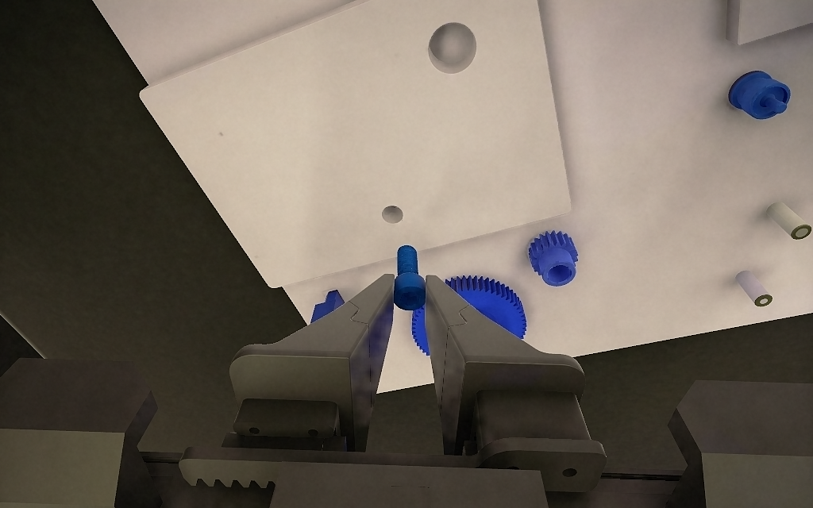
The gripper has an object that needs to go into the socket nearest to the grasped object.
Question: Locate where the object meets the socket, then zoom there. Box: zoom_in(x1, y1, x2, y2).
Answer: zoom_in(320, 190, 470, 340)
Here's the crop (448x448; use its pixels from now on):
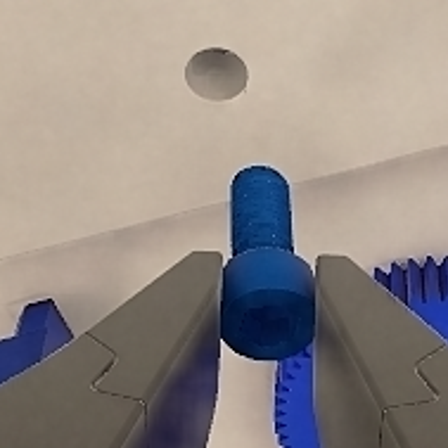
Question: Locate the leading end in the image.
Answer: (260, 188)
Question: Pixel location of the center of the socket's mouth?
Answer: (216, 75)
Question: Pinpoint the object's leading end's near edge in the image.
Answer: (262, 164)
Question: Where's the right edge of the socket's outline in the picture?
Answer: (247, 78)
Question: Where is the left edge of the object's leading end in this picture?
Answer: (230, 186)
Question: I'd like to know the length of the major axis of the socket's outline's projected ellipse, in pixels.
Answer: 61
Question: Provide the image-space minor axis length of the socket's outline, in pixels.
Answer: 52
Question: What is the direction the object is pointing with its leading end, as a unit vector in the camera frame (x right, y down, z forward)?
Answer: [-0.03, -0.61, 0.79]
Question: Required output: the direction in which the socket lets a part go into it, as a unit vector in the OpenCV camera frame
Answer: [0.04, -0.61, 0.79]
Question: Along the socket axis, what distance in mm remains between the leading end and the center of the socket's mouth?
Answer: 21.2 mm
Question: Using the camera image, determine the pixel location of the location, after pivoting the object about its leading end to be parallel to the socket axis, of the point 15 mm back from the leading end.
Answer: (255, 257)
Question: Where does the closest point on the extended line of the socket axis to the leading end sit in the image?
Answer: (206, 159)
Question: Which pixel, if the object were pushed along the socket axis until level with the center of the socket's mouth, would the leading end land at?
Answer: (265, 103)
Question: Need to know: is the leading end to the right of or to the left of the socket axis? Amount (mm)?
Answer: 7.8 mm right
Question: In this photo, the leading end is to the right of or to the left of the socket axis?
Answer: Right
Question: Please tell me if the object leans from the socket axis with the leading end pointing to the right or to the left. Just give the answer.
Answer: Left
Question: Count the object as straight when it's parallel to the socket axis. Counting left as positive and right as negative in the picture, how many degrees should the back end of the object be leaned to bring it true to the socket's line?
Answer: 4°
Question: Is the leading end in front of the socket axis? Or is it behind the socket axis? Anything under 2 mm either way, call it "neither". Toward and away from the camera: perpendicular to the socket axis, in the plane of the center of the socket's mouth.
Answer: Behind
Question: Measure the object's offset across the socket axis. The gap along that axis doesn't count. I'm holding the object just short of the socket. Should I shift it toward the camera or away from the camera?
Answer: I should shift it toward the camera.
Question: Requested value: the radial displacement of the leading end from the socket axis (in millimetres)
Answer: 8.8
